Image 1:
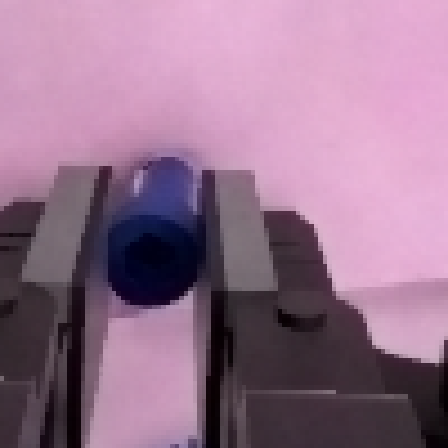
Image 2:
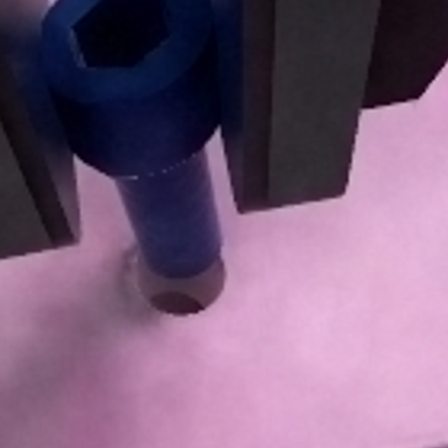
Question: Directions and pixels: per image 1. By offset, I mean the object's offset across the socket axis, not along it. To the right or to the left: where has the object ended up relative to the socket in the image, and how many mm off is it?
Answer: To the right, 1 mm
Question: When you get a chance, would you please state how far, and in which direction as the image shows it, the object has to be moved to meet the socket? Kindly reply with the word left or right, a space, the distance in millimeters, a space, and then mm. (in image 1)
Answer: left 1 mm
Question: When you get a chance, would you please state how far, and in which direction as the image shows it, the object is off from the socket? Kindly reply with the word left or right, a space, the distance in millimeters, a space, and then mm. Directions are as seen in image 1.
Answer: right 1 mm
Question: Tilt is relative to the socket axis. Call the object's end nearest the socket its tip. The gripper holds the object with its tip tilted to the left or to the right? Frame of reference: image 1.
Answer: The tip is tilted to the right.
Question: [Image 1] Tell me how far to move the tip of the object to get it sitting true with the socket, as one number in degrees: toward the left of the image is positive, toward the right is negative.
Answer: 10°
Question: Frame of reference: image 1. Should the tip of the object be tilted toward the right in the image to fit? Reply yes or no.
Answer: no
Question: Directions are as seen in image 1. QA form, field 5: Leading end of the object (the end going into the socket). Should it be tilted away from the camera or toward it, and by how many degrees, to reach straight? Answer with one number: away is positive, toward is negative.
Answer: -8°
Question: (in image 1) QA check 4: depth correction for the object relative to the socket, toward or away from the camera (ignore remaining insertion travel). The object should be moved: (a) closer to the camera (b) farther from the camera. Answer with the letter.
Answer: b
